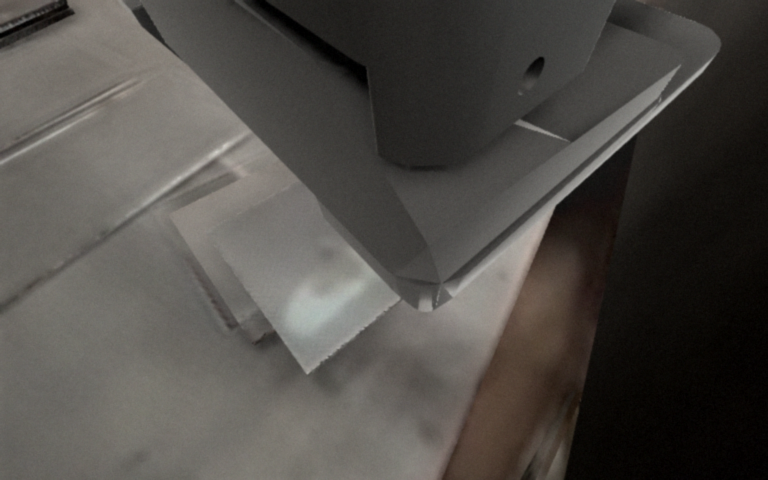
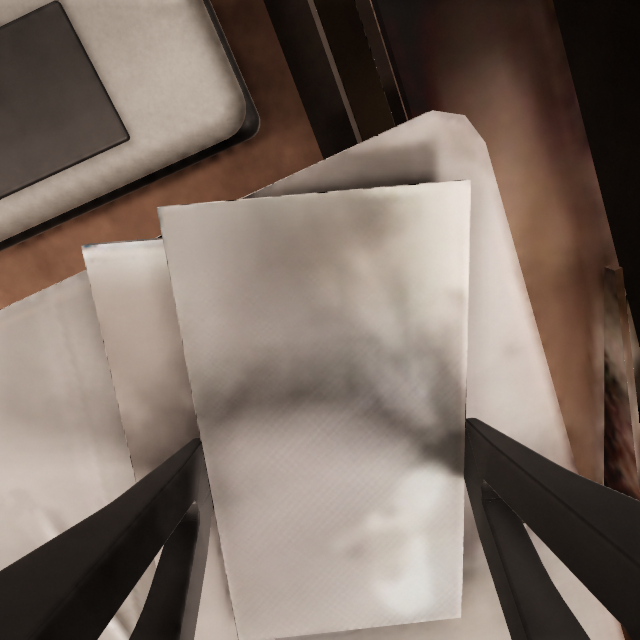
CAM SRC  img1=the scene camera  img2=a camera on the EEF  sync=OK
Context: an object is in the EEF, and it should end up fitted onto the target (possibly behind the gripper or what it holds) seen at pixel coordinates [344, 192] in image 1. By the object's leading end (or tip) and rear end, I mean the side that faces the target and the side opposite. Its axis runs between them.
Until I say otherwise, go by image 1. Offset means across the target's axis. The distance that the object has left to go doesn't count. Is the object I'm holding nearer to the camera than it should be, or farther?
It's nearer than it should be.
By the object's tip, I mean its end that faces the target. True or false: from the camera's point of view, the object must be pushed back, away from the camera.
True
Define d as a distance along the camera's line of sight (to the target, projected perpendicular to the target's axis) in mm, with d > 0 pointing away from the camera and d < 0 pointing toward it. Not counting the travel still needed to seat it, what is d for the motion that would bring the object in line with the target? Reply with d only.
9.5
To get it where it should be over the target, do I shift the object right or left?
left
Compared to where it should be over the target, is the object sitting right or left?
right
